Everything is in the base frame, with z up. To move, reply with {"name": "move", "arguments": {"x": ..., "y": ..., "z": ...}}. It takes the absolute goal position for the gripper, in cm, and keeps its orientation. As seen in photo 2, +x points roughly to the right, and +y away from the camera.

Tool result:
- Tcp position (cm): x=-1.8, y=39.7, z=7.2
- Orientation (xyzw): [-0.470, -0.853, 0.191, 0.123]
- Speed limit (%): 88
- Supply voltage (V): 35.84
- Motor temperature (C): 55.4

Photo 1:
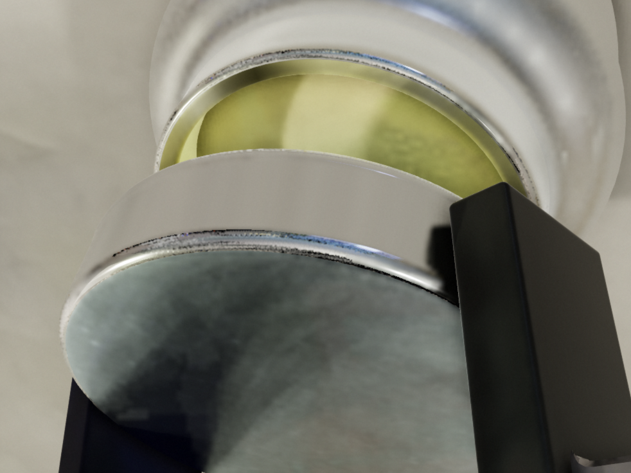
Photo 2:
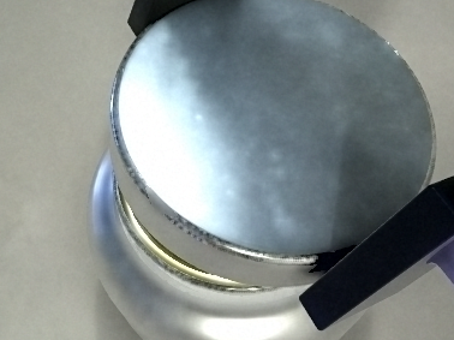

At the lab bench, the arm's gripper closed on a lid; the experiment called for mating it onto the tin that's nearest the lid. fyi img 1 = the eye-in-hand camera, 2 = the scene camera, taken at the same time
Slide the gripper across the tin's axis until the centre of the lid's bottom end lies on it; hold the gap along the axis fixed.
{"name": "move", "arguments": {"x": -2.3, "y": 39.7, "z": 7.2}}
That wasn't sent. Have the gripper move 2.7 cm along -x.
{"name": "move", "arguments": {"x": -4.5, "y": 39.7, "z": 7.2}}
